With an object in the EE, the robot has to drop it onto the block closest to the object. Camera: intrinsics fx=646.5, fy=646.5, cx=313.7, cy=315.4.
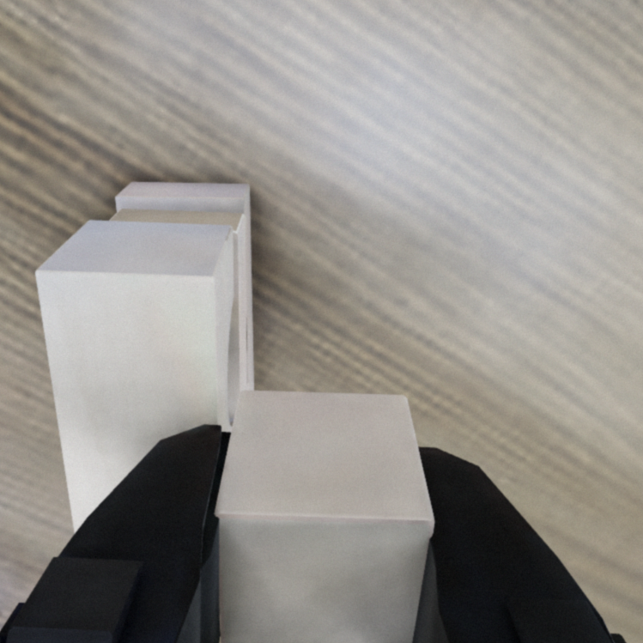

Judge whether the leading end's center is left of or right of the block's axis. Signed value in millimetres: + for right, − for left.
33.5

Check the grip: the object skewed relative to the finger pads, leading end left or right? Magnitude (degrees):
0°

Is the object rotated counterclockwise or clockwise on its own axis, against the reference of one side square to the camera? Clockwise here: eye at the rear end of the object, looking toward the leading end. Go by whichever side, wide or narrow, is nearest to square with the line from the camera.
Clockwise

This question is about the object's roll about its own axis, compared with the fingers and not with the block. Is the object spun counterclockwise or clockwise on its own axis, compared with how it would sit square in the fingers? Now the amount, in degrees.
Counterclockwise, 1°
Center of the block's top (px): [138, 429]
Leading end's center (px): [320, 458]
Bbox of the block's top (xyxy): [32, 269, 222, 558]
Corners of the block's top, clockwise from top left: [32, 269], [215, 276], [222, 558], [76, 554]
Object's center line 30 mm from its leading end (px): [321, 593]
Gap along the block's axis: 4.1 mm
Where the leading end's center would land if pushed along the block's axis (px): [320, 444]
